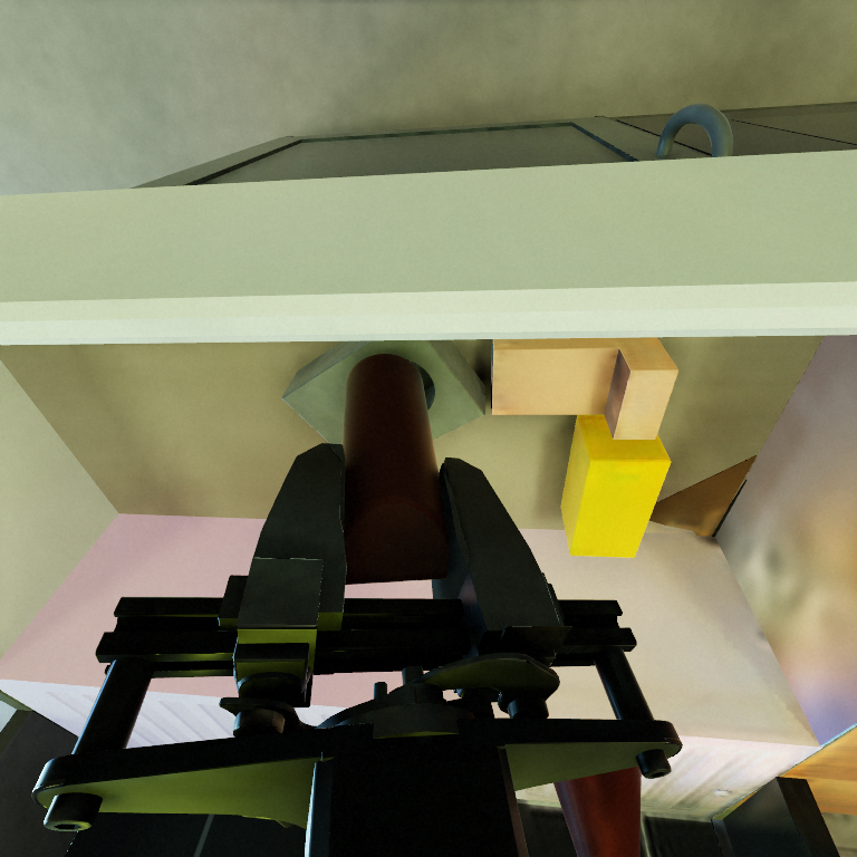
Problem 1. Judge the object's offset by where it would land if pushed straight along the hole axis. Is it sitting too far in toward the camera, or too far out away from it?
Too far in toward the camera
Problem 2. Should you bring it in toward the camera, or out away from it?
Out away from it
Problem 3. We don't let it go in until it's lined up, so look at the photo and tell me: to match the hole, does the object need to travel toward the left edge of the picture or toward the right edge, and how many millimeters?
Toward the right edge, 4.7 mm
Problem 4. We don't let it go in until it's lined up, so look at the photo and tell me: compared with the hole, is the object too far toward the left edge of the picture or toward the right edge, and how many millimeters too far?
Toward the left edge, 4.7 mm
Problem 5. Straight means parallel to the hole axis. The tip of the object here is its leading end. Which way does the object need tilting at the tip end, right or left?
Right
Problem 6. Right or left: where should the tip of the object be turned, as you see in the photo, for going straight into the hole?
right
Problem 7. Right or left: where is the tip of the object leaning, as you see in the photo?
left
